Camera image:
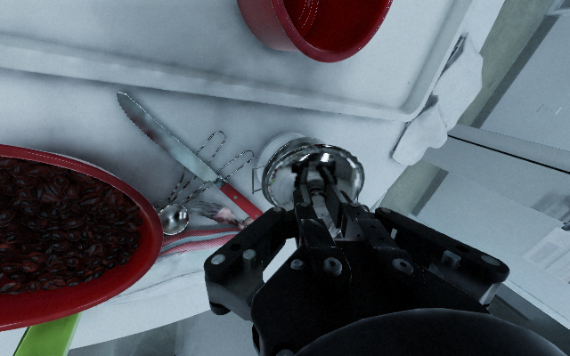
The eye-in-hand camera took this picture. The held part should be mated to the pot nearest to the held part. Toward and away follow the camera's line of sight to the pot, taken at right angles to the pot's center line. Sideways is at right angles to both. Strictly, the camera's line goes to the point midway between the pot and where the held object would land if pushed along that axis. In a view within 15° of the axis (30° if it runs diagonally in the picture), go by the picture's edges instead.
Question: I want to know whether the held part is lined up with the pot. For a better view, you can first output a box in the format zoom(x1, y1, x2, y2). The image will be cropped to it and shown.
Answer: zoom(200, 40, 400, 240)
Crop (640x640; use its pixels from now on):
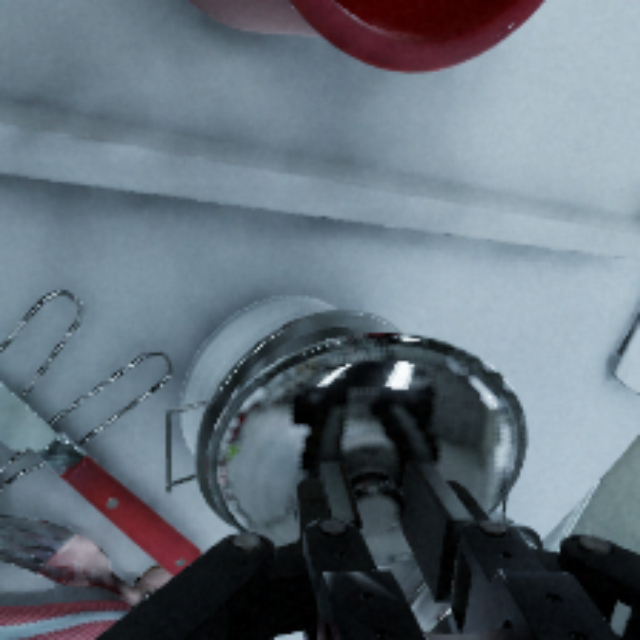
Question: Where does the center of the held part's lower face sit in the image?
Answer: (364, 466)
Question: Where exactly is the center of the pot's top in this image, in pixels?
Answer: (318, 435)
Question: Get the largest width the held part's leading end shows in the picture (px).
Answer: 321 px
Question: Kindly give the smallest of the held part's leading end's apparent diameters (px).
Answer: 230 px
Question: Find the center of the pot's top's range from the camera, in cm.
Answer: 23.1 cm
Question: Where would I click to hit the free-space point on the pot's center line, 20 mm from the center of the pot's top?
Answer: (346, 462)
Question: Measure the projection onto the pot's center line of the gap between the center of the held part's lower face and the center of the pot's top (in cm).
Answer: 4.58 cm
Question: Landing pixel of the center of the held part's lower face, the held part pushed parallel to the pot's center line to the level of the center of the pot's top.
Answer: (292, 398)
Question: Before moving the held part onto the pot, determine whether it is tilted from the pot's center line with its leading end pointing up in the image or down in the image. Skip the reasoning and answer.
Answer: up
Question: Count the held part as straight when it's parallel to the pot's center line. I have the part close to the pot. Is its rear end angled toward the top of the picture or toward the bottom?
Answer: Bottom
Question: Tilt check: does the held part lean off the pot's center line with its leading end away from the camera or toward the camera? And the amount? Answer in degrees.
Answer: away, 12 degrees
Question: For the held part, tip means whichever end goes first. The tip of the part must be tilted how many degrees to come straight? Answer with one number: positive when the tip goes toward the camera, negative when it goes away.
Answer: +12°
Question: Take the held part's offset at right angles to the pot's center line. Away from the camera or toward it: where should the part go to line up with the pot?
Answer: Away from it
